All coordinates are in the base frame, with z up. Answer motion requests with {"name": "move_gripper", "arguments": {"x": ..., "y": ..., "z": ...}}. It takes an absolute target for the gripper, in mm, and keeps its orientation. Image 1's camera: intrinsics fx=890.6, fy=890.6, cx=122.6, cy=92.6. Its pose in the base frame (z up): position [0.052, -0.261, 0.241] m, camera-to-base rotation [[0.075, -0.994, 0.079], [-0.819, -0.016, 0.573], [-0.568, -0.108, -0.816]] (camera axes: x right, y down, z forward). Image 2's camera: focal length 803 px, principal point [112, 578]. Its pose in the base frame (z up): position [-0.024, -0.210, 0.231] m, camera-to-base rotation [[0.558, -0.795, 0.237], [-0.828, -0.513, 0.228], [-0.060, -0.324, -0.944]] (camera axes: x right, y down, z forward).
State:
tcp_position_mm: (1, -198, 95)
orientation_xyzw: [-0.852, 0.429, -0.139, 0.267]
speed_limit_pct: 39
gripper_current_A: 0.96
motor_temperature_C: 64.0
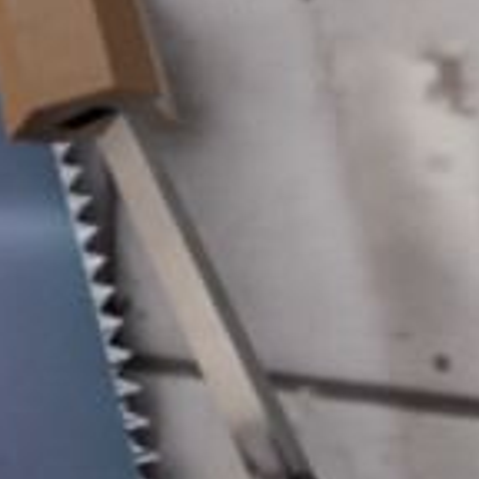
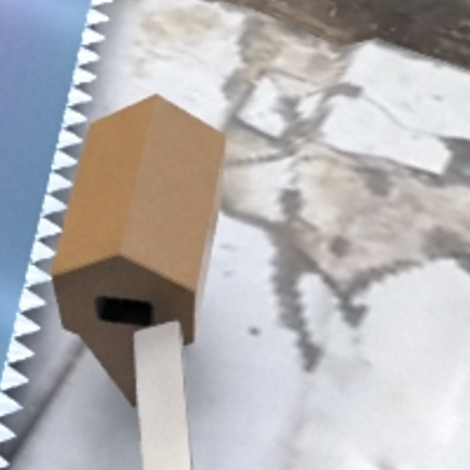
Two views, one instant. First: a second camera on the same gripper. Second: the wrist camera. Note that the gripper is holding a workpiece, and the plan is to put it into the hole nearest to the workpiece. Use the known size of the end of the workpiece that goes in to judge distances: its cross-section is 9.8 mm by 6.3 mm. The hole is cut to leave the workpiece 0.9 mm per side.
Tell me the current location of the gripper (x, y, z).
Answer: (1, -198, 95)
